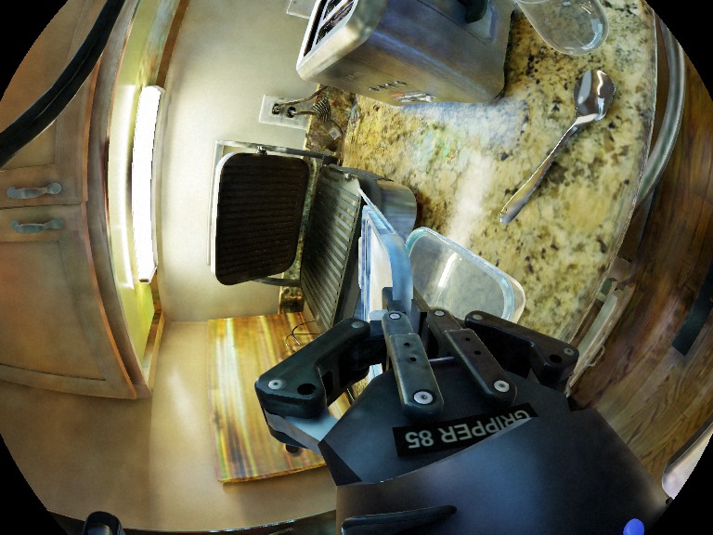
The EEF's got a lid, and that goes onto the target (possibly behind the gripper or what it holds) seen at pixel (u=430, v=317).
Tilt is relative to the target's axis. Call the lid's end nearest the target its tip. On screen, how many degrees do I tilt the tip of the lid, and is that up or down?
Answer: 2°, up
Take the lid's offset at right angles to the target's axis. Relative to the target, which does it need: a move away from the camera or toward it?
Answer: away
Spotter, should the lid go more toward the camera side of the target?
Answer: No
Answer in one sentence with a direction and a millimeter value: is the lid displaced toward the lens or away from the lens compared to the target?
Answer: It is displaced 5.3 mm toward the lens.
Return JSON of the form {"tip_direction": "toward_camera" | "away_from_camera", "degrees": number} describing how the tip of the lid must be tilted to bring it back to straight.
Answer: {"tip_direction": "away_from_camera", "degrees": 23}
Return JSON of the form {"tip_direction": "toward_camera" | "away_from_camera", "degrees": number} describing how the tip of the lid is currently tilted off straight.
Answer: {"tip_direction": "toward_camera", "degrees": 23}
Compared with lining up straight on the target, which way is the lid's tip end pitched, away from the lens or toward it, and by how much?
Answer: Toward the lens, 23°
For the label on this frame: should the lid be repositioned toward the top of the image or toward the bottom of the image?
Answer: Bottom
